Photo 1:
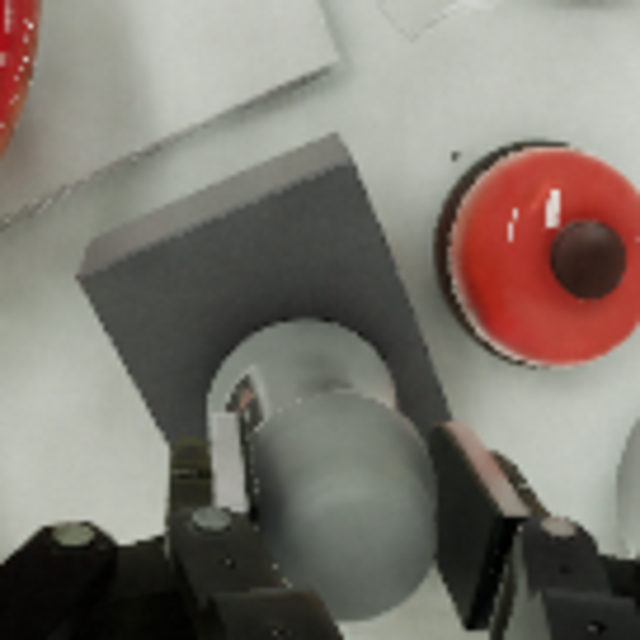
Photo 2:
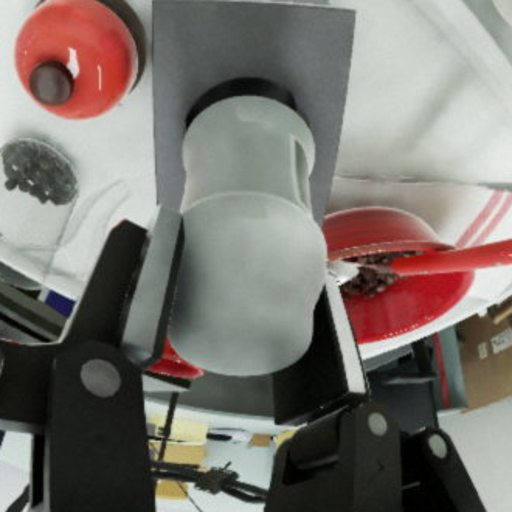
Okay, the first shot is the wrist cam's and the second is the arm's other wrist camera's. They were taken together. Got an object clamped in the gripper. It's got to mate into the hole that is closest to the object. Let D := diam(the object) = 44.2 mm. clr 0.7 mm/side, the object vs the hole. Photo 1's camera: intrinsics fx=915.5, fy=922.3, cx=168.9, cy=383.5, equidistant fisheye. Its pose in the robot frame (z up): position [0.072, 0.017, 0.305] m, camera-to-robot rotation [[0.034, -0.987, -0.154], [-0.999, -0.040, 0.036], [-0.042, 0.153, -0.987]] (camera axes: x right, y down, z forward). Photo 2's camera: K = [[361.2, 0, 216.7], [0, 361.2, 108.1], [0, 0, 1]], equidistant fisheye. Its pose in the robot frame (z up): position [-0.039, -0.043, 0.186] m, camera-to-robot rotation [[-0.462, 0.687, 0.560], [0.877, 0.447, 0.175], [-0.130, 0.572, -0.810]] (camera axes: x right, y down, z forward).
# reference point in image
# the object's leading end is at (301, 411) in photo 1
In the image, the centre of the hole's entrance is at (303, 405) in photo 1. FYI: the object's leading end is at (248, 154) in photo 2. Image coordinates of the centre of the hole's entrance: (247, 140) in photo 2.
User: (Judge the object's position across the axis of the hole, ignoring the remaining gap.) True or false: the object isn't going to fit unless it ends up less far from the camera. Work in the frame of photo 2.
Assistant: True

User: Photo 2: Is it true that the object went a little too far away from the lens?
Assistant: Yes

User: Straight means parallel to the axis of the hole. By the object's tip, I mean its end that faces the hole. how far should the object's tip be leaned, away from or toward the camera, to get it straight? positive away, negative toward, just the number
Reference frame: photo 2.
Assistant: +5°

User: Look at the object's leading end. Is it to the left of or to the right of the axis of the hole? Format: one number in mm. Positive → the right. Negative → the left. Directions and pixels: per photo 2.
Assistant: -0.6
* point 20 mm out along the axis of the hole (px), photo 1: (310, 449)
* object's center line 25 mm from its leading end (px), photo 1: (317, 452)
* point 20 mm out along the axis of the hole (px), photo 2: (253, 167)
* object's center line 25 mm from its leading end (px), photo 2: (246, 203)
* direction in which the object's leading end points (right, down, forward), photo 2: [0.09, -0.44, 0.89]
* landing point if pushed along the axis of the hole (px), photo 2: (246, 146)
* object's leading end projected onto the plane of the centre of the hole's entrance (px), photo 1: (299, 398)

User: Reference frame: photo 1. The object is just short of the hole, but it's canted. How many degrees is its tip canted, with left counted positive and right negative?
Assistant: +4°

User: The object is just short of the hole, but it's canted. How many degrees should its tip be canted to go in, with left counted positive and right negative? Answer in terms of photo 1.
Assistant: -4°
